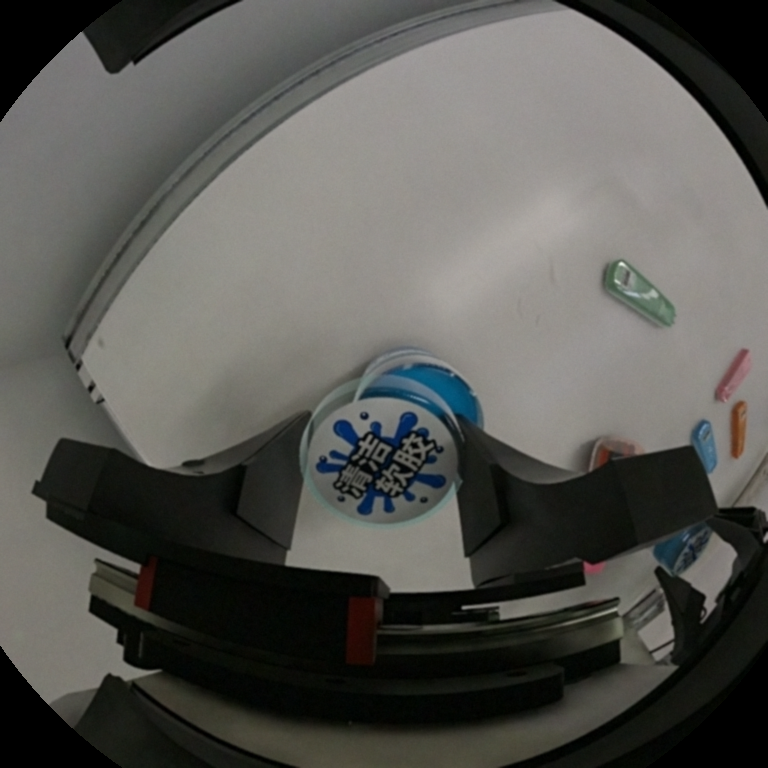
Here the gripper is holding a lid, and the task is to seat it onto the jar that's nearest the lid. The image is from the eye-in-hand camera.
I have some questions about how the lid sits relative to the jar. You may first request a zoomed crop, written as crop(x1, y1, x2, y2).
crop(270, 280, 610, 620)
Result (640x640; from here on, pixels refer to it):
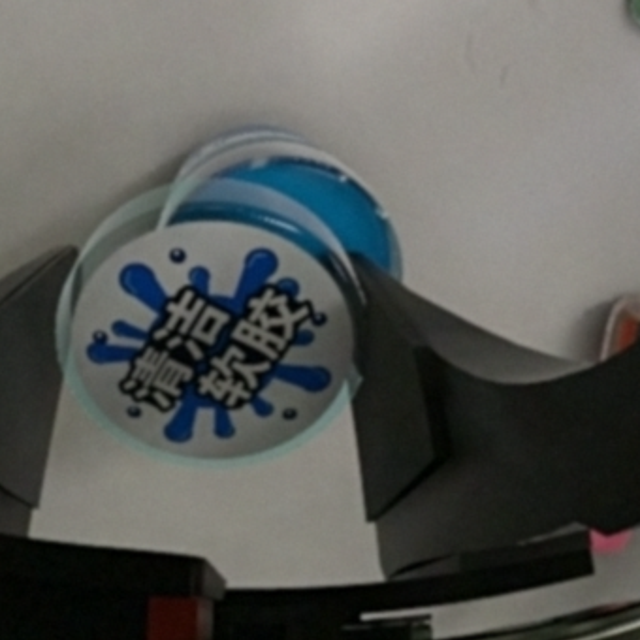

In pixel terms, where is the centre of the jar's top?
(280, 286)

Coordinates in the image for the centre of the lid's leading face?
(213, 317)

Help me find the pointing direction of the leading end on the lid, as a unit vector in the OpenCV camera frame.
[0.02, -0.30, 0.95]

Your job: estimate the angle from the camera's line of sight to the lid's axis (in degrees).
29

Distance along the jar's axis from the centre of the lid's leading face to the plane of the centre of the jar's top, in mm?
12.1 mm

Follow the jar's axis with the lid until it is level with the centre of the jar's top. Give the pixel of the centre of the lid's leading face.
(213, 297)

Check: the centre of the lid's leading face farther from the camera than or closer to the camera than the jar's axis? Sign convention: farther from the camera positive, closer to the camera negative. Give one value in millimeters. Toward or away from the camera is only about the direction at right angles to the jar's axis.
0.4

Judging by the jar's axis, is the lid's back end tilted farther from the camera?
Yes

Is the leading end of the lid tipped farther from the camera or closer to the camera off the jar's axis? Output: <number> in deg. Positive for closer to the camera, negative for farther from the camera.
5

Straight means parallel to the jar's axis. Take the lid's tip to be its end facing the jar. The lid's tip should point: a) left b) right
a

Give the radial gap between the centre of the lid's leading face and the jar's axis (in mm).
16.7
